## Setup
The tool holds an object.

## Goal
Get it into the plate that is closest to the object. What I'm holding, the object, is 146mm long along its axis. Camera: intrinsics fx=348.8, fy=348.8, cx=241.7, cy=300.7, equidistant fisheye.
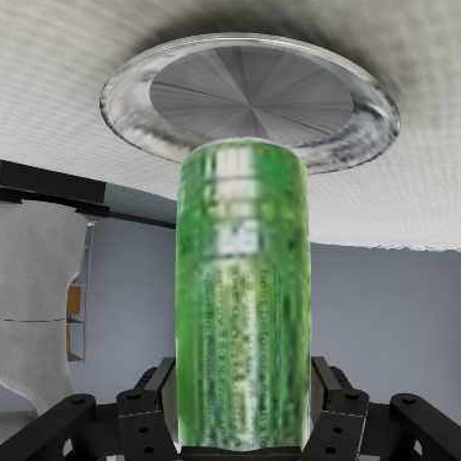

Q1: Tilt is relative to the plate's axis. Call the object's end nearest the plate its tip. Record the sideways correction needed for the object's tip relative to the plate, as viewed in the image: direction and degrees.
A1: Right, 5°
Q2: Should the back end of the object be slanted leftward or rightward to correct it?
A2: It should be slanted leftward.
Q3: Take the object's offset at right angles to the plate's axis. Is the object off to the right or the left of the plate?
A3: It's off to the left.
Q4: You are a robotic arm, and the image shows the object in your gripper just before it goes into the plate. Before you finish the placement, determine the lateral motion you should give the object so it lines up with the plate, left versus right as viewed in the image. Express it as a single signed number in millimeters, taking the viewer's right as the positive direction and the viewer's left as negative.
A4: +1.5 mm
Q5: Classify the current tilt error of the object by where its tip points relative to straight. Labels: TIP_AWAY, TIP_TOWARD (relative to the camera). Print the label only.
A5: TIP_AWAY
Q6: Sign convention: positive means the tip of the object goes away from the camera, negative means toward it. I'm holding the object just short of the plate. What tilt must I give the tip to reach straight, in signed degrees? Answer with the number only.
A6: -5
